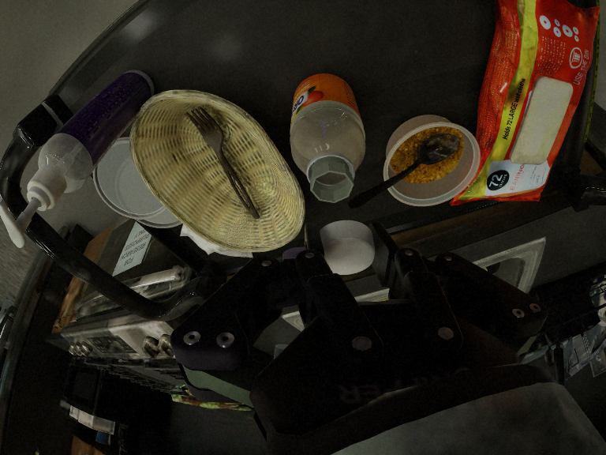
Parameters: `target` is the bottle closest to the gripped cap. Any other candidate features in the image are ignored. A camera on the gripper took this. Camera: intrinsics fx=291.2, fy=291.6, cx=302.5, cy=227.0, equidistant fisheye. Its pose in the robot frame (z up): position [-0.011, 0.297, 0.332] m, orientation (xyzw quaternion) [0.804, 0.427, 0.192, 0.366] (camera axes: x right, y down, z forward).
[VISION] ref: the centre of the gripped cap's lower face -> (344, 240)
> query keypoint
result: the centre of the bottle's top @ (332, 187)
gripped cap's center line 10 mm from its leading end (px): (345, 253)
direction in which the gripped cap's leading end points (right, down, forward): [0.02, -0.74, 0.67]
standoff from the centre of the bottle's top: 38.4 mm
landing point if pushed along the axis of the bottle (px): (338, 195)
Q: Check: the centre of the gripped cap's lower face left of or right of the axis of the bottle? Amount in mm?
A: right, 3.8 mm
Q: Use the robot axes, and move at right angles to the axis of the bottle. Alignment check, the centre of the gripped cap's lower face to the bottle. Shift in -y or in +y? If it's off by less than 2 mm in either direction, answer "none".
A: none
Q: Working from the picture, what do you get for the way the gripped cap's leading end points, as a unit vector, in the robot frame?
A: [0.03, 0.00, -1.00]
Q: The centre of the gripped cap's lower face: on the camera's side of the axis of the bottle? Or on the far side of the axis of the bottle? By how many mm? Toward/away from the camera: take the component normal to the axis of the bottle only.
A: far side, 7.5 mm
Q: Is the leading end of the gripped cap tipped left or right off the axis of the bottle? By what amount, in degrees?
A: right, 1°
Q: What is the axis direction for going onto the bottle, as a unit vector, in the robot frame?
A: [0.00, 0.00, -1.00]
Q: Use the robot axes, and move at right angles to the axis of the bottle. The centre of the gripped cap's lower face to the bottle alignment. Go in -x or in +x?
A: -x
